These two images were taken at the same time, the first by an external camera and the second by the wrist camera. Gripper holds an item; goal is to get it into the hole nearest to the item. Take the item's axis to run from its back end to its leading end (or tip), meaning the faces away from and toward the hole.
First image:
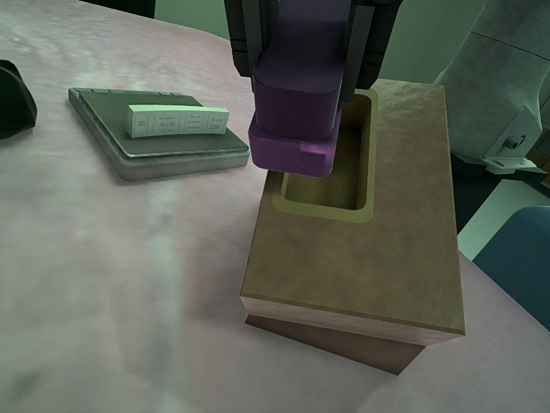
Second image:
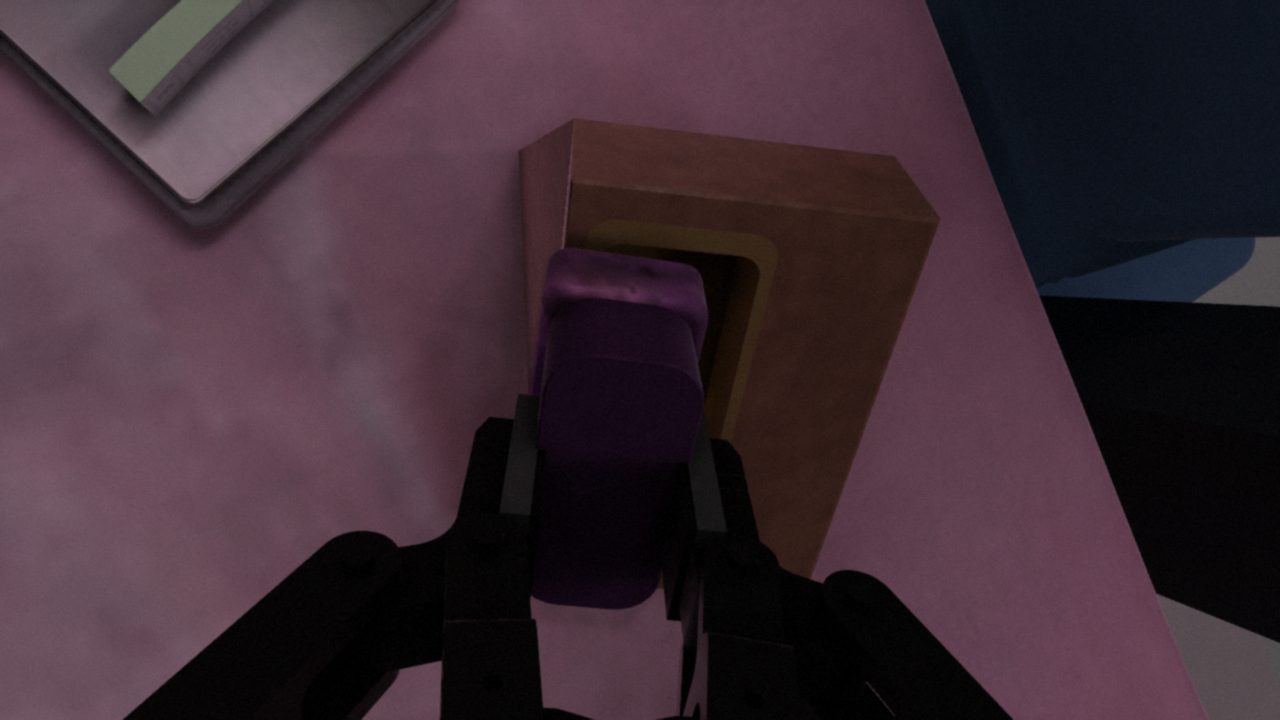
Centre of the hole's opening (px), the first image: (329, 142)
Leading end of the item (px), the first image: (302, 119)
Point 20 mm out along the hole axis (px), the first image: (336, 111)
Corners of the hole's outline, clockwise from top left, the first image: (301, 87), (372, 95), (365, 212), (279, 199)
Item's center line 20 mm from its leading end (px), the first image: (305, 81)
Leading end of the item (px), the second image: (605, 379)
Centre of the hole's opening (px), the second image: (660, 374)
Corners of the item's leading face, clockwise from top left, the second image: (551, 241), (704, 263), (650, 494), (519, 480)
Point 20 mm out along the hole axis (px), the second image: (666, 427)
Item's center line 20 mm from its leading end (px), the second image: (606, 432)
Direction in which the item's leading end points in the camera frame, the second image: [-0.05, -0.52, 0.85]
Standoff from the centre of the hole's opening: 9.2 mm
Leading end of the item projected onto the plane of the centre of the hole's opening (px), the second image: (605, 356)
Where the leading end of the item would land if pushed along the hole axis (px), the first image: (301, 133)
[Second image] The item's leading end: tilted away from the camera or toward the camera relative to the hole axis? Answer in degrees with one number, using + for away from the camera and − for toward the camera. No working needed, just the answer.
3
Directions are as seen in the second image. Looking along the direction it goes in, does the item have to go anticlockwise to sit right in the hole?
Yes
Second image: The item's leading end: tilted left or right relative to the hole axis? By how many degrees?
0°
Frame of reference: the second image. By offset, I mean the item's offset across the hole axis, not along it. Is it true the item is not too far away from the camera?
Yes
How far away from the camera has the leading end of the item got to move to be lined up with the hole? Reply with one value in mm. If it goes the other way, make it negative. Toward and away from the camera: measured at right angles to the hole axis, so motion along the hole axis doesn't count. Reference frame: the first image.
-3.9
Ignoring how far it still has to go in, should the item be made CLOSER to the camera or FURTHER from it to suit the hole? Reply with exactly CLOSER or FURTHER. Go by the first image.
CLOSER
